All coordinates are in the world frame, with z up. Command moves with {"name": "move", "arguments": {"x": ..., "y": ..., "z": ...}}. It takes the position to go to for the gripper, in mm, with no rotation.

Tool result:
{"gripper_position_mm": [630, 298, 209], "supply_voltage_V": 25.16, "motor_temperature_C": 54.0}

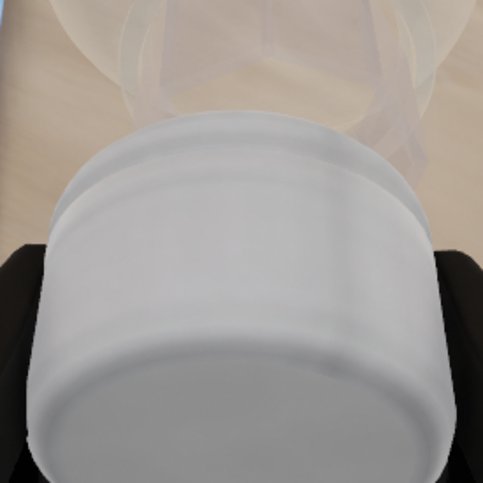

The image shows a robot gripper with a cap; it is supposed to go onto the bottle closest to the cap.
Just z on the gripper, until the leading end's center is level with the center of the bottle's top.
{"name": "move", "arguments": {"x": 630, "y": 298, "z": 204}}
